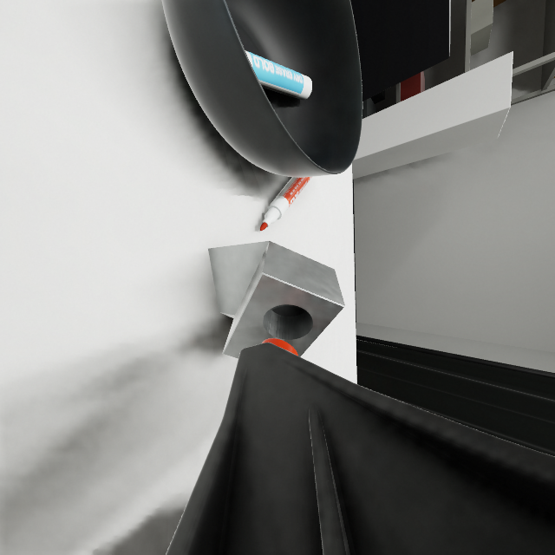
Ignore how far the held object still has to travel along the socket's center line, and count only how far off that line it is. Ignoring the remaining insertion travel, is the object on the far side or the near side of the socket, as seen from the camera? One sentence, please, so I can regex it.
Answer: It is on the near side.
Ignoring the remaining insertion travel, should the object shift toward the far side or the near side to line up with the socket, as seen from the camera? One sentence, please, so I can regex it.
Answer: It should shift toward the far side.
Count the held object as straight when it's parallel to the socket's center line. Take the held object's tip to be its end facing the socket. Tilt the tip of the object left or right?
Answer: Left
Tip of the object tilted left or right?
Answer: Right
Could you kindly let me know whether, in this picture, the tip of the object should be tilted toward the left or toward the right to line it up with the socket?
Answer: The tip should be tilted toward the left.
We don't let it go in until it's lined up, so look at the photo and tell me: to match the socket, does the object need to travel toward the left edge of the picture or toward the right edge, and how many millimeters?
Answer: Toward the right edge, 2.8 mm
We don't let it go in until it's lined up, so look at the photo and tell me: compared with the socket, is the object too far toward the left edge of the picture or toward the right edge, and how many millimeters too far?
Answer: Toward the left edge, 2.8 mm
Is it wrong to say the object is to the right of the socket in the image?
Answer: Yes
